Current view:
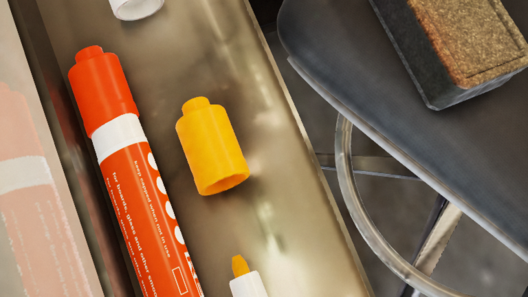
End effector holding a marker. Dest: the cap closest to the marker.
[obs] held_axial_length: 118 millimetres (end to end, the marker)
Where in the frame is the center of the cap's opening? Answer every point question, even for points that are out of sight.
(225,183)
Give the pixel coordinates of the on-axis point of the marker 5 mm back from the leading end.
(241,271)
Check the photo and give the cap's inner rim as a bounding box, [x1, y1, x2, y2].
[205, 174, 244, 193]
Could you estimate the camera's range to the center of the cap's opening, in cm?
16.7 cm
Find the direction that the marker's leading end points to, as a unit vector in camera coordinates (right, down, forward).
[-0.38, -0.89, 0.27]
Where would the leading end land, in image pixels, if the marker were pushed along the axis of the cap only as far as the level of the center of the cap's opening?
(208,187)
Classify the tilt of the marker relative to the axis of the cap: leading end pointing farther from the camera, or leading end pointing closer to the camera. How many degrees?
0°
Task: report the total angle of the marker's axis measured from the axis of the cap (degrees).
1
